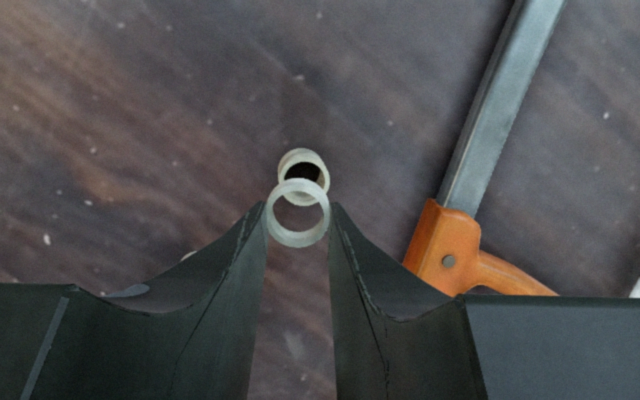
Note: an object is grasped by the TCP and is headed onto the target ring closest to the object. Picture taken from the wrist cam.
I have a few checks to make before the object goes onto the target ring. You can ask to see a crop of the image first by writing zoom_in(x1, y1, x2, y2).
zoom_in(230, 90, 370, 230)
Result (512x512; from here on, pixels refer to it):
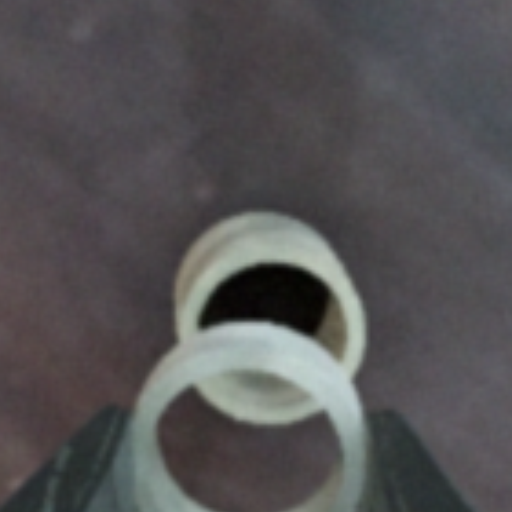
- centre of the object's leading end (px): (249, 432)
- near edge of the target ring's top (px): (255, 245)
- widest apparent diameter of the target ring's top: 187 px
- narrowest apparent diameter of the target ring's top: 177 px
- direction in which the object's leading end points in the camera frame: [-0.01, -0.28, 0.96]
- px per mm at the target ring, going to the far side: 8.5
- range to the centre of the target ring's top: 18.6 cm
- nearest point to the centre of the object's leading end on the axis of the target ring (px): (295, 436)
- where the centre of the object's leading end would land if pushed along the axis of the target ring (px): (234, 332)
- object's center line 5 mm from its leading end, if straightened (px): (252, 450)
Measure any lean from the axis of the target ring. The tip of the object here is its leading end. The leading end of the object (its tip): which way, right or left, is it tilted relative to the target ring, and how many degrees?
Right, 4.5°
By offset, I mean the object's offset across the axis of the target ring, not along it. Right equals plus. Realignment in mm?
4 mm
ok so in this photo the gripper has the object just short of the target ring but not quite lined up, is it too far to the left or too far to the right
too far to the left
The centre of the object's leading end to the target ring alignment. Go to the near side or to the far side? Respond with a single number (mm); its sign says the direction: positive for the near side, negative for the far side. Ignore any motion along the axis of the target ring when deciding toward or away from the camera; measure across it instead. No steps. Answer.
-1
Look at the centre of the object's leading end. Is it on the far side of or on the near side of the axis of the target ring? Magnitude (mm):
1 mm to the near side
